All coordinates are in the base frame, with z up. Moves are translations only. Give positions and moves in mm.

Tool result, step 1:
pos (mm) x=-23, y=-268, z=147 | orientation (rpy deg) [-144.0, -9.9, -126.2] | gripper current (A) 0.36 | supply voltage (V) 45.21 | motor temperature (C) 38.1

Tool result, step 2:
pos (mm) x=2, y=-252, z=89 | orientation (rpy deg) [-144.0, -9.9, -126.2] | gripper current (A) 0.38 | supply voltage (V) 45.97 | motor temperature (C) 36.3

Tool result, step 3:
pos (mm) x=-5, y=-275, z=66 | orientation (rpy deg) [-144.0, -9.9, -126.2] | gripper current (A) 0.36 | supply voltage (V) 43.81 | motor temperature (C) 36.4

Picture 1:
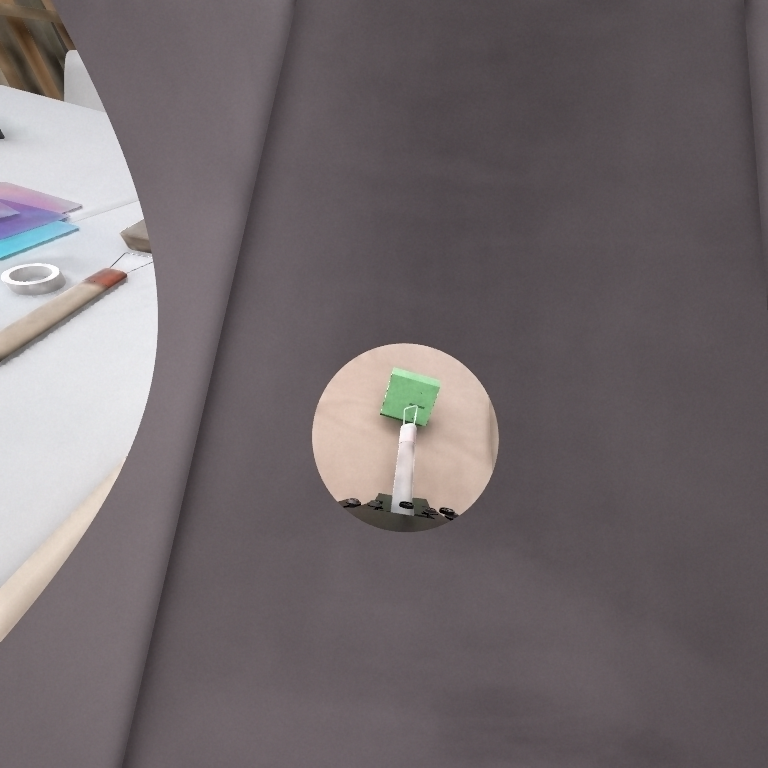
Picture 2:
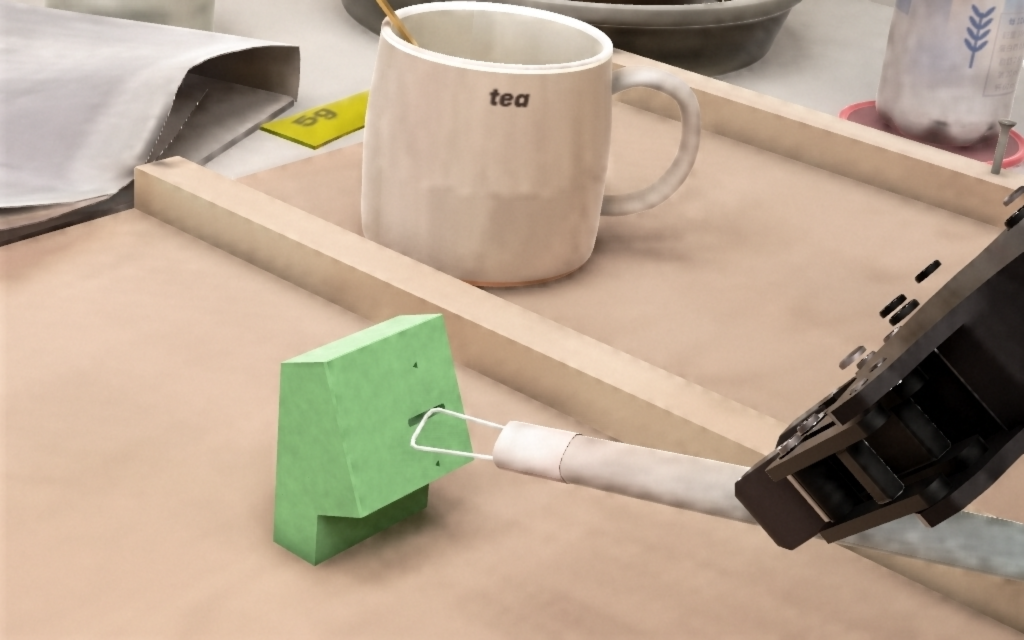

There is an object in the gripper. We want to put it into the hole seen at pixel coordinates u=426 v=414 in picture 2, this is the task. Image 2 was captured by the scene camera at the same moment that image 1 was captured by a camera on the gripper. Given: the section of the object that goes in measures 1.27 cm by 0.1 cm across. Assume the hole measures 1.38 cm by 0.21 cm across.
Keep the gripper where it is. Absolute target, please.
x=-5, y=-275, z=66
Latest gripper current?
0.36 A
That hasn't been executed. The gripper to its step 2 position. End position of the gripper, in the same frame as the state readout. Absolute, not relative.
x=2, y=-252, z=89
